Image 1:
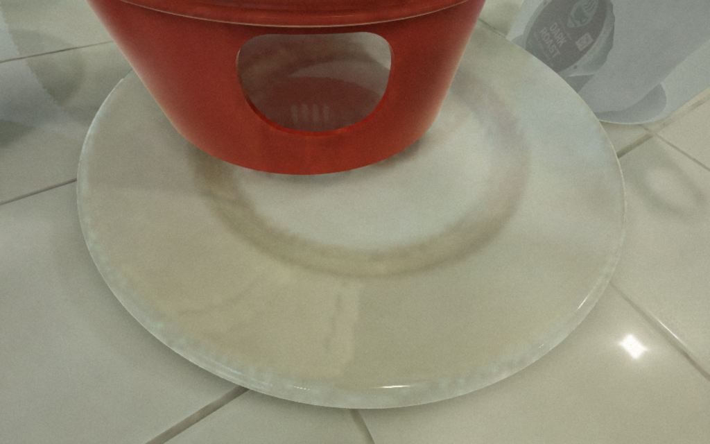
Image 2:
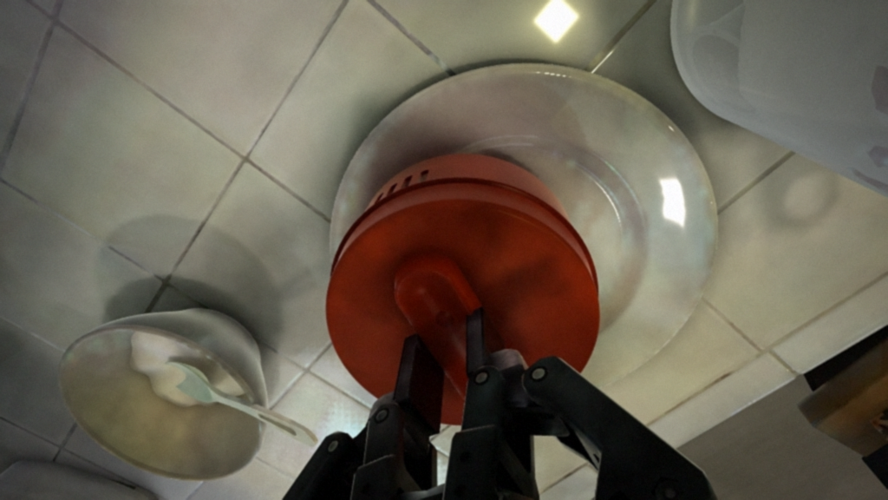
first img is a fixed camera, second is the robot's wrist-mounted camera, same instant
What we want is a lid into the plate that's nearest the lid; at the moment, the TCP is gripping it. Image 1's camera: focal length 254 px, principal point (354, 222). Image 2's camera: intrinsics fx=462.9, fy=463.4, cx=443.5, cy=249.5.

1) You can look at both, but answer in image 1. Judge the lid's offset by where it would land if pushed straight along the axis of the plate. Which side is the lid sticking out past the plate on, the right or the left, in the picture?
left
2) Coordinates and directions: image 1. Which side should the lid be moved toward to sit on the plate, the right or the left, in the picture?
right
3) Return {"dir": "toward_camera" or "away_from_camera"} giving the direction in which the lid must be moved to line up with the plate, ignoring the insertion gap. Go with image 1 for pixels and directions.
{"dir": "toward_camera"}
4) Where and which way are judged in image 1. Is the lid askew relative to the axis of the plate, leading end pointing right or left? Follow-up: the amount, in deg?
0.1° right
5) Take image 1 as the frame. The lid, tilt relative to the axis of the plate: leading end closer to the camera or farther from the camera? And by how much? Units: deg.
0.5° closer
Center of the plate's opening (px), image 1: (363, 107)
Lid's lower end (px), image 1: (309, 68)
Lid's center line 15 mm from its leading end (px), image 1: (305, 29)
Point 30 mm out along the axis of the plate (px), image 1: (371, 27)
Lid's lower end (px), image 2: (464, 260)
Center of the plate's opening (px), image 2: (514, 270)
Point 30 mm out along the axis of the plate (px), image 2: (518, 300)
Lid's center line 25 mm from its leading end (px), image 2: (462, 284)
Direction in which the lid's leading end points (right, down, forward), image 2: [0.07, -0.46, 0.89]
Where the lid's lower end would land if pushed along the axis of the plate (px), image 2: (464, 256)
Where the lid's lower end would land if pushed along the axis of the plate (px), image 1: (310, 80)
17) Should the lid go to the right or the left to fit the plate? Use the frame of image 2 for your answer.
It should go to the right.
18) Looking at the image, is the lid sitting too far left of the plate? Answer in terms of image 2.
Yes
